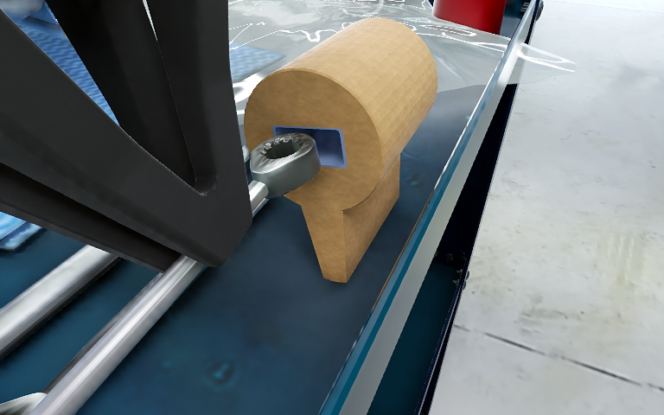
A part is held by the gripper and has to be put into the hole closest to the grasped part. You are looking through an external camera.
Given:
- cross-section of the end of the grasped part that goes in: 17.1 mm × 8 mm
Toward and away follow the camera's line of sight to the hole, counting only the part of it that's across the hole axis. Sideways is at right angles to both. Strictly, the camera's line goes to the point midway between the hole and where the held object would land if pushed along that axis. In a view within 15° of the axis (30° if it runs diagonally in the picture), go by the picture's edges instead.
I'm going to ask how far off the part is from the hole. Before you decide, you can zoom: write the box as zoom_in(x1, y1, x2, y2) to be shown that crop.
zoom_in(130, 40, 370, 280)
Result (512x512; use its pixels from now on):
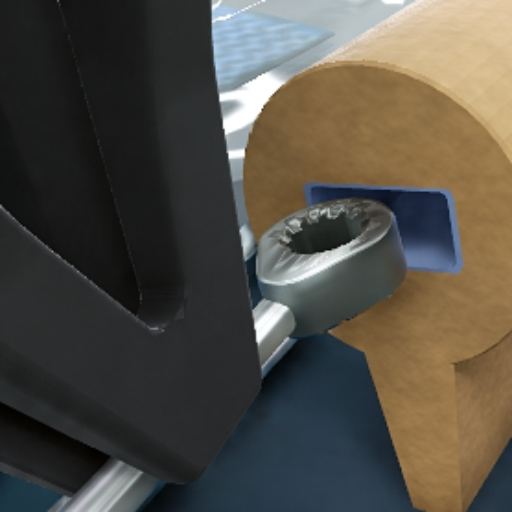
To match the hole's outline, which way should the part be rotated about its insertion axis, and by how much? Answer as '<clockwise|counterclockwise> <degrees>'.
clockwise 2
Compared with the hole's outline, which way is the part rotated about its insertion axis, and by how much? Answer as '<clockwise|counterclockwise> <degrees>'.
counterclockwise 2
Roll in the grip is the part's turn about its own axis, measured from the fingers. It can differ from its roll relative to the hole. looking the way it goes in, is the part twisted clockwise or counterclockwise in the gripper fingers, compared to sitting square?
clockwise
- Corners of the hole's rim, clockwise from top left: x=308, y=186, x=446, y=192, x=457, y=270, x=324, y=259
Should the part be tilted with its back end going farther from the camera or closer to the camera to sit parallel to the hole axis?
Closer
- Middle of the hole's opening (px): x=382, y=227
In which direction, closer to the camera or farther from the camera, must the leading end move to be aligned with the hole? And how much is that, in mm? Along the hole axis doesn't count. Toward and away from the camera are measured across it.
0.7 mm closer
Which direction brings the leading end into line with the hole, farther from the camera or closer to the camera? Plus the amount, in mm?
0.7 mm closer
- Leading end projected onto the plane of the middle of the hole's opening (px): x=369, y=219
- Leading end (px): x=364, y=223
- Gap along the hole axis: 1.2 mm
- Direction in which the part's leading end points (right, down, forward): [0.40, -0.59, 0.70]
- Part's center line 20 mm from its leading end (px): x=285, y=311
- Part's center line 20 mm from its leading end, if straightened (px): x=281, y=300
